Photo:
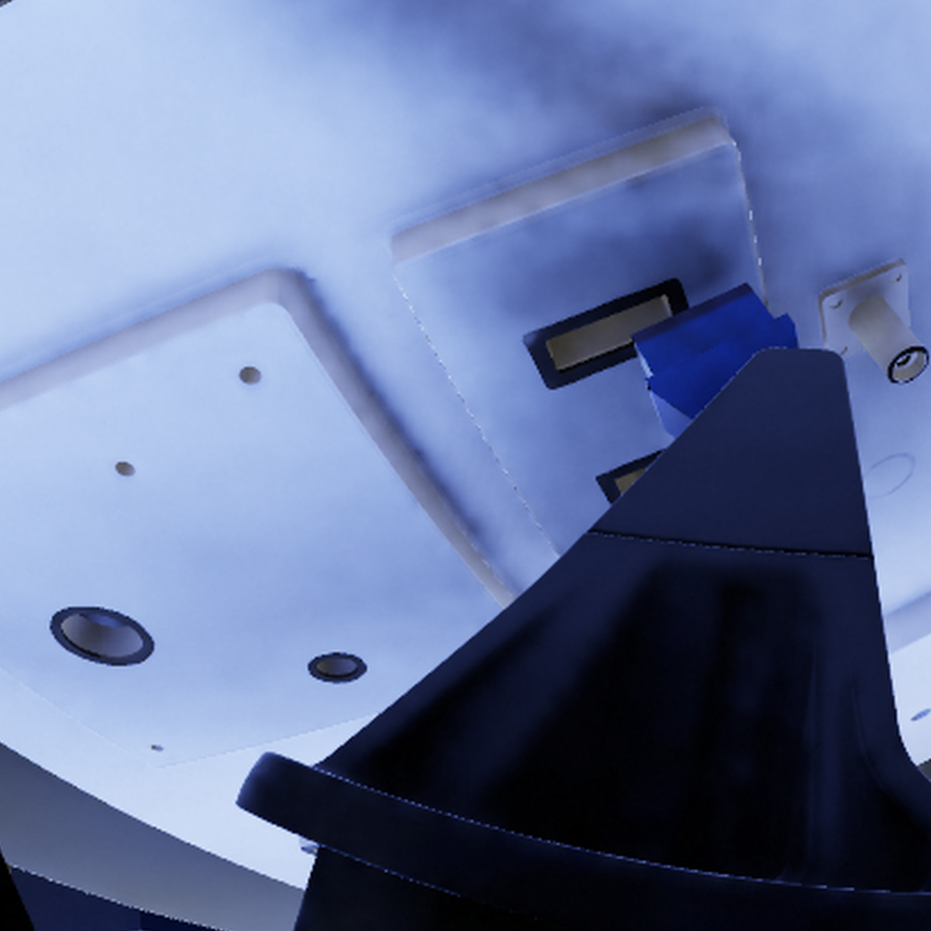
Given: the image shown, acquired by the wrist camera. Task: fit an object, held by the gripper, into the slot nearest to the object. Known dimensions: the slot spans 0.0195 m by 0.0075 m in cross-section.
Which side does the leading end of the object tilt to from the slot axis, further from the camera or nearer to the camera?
nearer
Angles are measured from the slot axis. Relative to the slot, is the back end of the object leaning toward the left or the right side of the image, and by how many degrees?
Toward the right side, 3 degrees
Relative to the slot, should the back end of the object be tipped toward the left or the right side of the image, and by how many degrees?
Toward the left side, 3 degrees
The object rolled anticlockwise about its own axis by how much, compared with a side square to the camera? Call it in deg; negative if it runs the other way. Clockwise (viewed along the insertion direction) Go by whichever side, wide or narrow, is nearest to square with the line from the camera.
-12
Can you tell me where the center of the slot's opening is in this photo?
(612, 335)
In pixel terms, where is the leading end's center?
(693, 323)
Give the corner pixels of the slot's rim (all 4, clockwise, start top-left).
(543, 341), (667, 293), (677, 328), (558, 375)
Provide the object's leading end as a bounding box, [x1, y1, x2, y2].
[630, 281, 753, 363]
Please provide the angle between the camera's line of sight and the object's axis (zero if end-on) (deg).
49°
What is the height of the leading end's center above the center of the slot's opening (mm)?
6 mm
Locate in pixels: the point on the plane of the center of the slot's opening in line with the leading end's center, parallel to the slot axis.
(681, 299)
